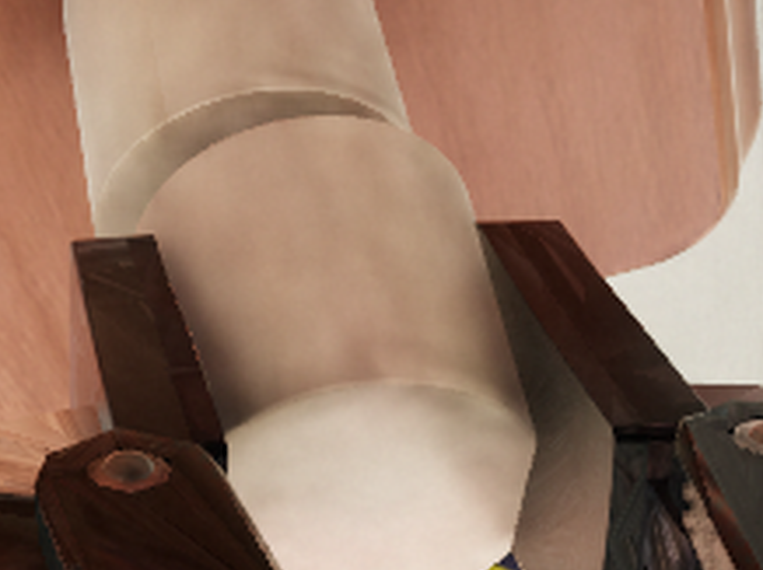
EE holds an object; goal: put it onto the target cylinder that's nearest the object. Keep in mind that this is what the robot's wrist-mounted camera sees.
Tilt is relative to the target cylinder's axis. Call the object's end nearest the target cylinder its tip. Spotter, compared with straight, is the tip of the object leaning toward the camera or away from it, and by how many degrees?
Away from the camera, 3°
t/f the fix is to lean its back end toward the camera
false
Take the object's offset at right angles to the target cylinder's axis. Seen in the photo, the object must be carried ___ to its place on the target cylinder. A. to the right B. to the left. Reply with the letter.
B
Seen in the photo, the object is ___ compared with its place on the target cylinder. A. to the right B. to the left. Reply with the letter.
A
